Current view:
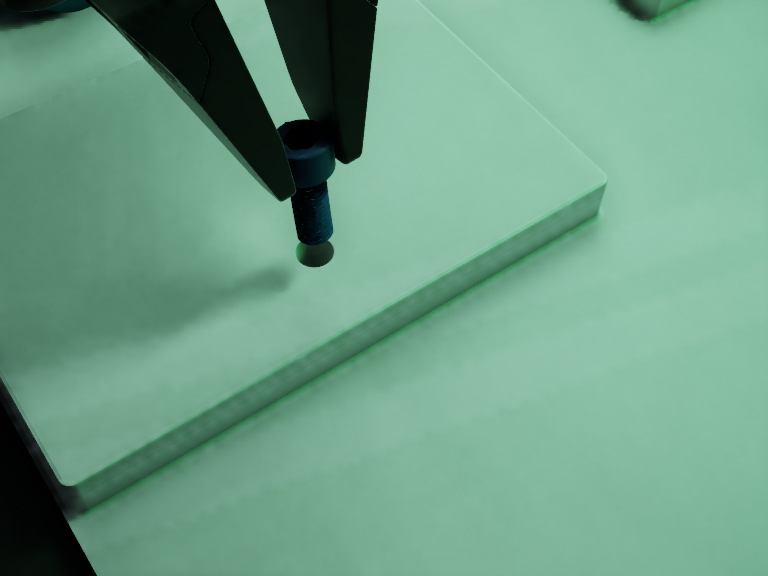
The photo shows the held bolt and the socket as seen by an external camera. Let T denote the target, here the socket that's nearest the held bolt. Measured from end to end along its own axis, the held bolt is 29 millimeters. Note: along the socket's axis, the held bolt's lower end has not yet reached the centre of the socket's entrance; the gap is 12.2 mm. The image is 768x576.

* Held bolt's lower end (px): (315, 233)
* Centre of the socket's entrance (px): (314, 251)
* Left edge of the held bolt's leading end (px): (297, 235)
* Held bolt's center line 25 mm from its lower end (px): (302, 150)
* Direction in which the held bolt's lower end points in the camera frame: [0.06, 0.65, 0.76]
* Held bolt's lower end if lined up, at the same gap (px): (312, 219)
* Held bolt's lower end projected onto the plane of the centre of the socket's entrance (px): (317, 265)
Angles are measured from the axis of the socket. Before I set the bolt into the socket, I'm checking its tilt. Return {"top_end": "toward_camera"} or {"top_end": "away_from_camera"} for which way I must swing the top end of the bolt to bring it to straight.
{"top_end": "toward_camera"}
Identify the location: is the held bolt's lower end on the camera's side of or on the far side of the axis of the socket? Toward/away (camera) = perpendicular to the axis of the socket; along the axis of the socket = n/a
Camera's side
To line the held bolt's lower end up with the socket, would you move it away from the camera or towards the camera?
Away
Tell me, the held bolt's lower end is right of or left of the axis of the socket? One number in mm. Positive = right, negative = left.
0.4
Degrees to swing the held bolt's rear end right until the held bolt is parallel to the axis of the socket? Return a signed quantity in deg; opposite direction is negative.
4
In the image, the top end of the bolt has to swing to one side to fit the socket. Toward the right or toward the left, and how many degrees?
Toward the right, 4°
